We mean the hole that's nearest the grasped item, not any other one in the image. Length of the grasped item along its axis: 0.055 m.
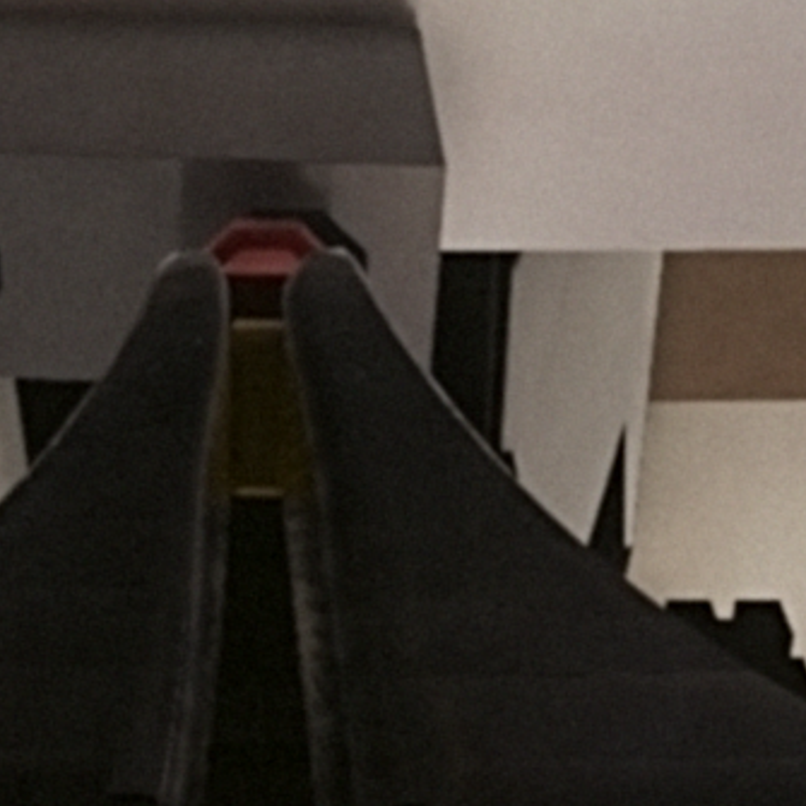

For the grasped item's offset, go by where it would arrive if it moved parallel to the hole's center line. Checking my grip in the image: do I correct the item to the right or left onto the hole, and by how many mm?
Right, 2.6 mm
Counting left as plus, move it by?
-2.6 mm
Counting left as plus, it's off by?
2.6 mm
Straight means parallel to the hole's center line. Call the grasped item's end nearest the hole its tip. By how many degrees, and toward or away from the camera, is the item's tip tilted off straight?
24.1 degrees, away from the camera.
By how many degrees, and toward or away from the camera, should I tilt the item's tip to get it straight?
24.1 degrees, toward the camera.
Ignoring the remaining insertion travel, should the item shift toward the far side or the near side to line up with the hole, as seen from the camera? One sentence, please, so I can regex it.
It should shift toward the far side.
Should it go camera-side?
No.
